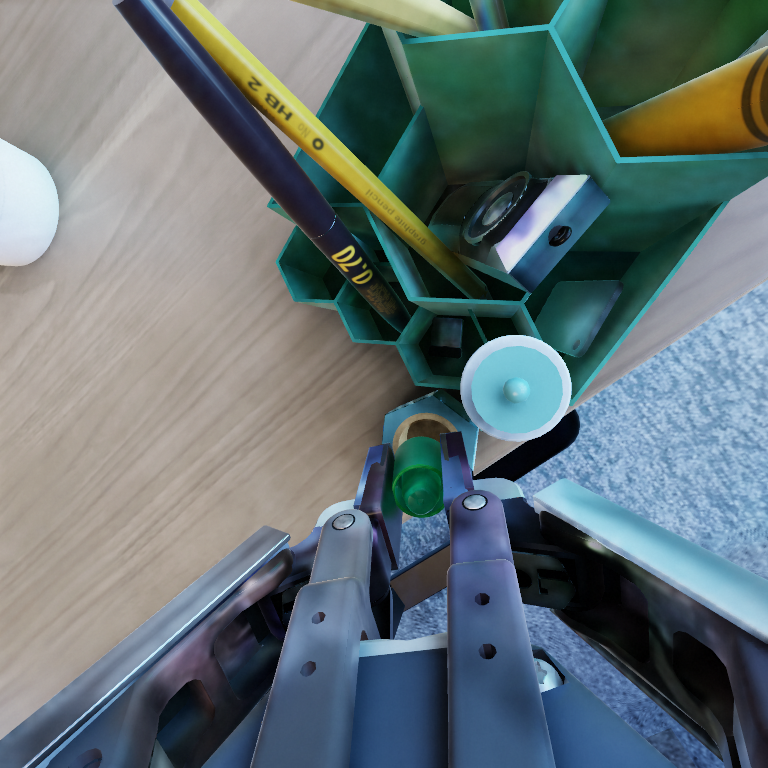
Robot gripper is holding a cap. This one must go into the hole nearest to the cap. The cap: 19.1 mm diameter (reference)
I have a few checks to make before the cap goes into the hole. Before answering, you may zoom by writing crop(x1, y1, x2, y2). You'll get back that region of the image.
crop(360, 390, 490, 520)
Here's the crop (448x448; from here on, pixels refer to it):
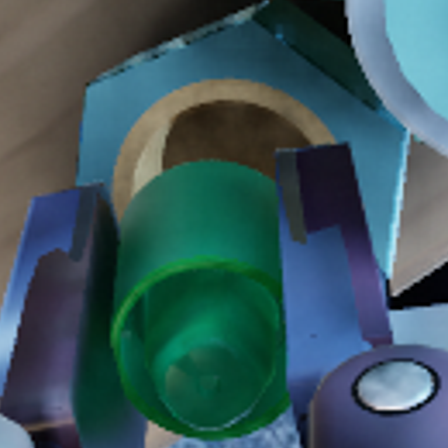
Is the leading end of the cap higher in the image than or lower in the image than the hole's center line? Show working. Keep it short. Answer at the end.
Leading end at (212, 249), hole at (230, 199)
Gap along the axis ≈ 11.4 mm
Pushed straight in, it lands at (230, 223)
Its miss has a component of 24.0 px toward the bottom of the picture
Scale that way ≈ 9.28 px/mm
Offset = 24.0 / 9.28 = 2.6 mm
Final answer: lower
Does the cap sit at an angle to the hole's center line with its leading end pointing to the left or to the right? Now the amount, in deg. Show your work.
Leading end at (212, 249)
20 mm back along its center line: (209, 347)
If it were straight, that would be at (174, 306)
The difference has a component of 34.1 px to the right
At about 11.47 px/mm, that's 34.1 / 11.47 = 3.0 mm
Its tail end leans asin(3.0 / 20) = 9° that way, so its leading end points to the left
Final answer: 9° left
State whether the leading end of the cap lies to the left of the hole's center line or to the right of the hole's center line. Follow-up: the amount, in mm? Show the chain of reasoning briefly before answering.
Leading end at (212, 249), hole at (230, 199)
Gap along the axis ≈ 11.4 mm
Pushed straight in, it lands at (230, 223)
Its miss has a component of 0.2 px to the left
Scale that way ≈ 9.37 px/mm
Offset = 0.2 / 9.37 = 0.0 mm
Final answer: 0.0 mm
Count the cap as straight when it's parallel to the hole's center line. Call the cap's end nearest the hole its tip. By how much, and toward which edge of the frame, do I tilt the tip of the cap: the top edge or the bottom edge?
10° toward the bottom edge
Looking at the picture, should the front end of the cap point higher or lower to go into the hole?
lower
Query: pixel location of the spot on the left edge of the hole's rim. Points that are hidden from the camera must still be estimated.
(132, 194)
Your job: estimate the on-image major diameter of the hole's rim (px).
203
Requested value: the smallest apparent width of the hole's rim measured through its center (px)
193
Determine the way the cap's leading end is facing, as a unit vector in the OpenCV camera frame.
[0.09, -0.25, 0.96]
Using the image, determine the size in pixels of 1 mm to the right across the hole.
9.4
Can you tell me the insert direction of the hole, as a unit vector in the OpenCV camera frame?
[0.25, -0.07, 0.97]
